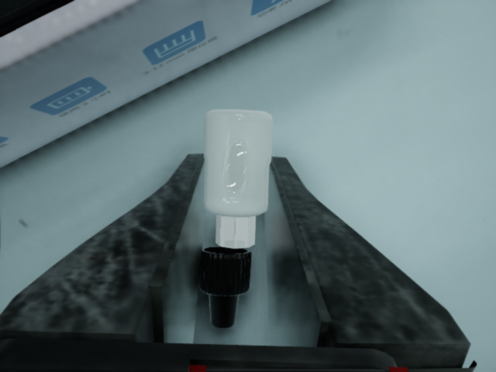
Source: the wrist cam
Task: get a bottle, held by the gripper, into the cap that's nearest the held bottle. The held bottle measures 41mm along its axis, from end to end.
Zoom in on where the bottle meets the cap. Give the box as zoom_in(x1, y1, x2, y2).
zoom_in(140, 100, 300, 260)
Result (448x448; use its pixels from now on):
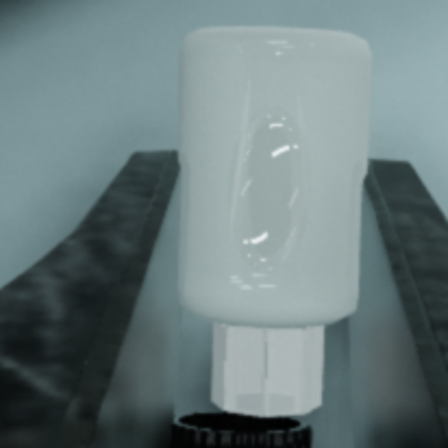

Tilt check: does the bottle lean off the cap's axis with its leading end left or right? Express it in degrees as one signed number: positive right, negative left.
0.8

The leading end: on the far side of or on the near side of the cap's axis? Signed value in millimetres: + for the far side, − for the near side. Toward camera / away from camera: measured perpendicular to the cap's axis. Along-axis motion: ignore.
0.0

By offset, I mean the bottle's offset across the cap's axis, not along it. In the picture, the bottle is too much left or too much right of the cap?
Too much right

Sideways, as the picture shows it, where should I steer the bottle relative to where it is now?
Further left

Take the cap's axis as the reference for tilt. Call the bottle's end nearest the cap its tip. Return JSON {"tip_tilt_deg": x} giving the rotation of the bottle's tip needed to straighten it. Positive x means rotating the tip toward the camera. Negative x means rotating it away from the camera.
{"tip_tilt_deg": 6.3}

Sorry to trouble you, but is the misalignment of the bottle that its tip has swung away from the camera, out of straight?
Yes

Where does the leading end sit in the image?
[266, 402]

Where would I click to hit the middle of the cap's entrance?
[239, 421]

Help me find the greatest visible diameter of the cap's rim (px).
123 px

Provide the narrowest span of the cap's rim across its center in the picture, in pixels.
19 px

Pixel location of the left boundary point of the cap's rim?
[177, 419]

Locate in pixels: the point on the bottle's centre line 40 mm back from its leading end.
[276, 40]

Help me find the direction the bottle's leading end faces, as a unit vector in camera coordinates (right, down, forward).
[-0.03, 0.99, 0.11]

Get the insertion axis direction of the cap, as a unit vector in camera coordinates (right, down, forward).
[-0.04, 1.00, 0.00]

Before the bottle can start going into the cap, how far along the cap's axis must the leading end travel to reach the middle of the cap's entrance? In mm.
2.2 mm

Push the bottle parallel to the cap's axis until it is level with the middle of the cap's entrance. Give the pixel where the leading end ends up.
[265, 422]

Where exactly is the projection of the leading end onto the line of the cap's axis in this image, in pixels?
[240, 402]
